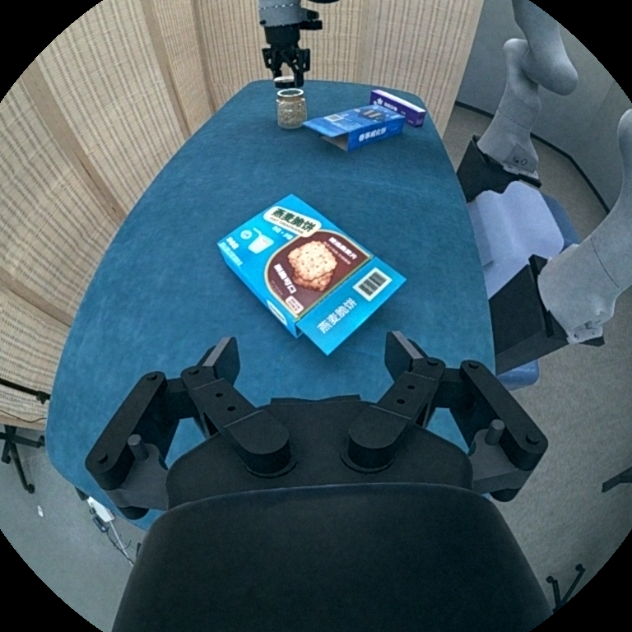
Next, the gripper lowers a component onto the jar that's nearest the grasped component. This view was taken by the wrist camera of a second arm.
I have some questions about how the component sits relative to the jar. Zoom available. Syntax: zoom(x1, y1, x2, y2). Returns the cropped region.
zoom(260, 30, 360, 130)
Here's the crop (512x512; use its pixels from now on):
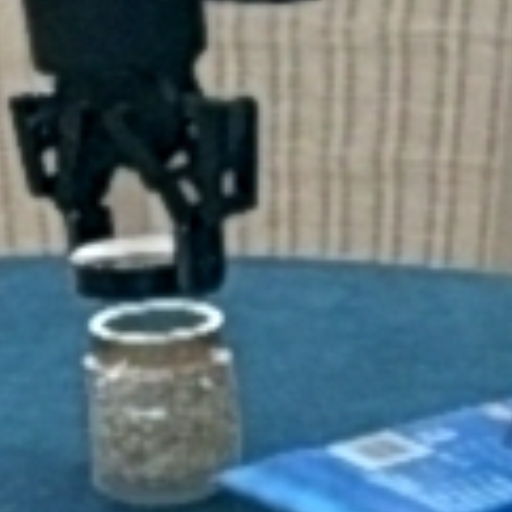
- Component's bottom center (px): (143, 284)
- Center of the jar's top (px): (155, 320)
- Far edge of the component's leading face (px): (143, 268)
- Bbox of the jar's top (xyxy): [91, 304, 219, 338]
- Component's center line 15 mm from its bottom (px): (142, 257)
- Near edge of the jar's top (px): (156, 338)
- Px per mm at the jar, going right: 2.1
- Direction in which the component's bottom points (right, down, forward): [-0.02, 0.41, 0.91]
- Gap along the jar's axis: 22 mm
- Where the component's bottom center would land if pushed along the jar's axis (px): (145, 324)
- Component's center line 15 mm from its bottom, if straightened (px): (142, 257)
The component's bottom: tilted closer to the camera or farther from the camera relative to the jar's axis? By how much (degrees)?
Closer, 1 degree
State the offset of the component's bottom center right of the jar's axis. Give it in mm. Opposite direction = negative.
-5
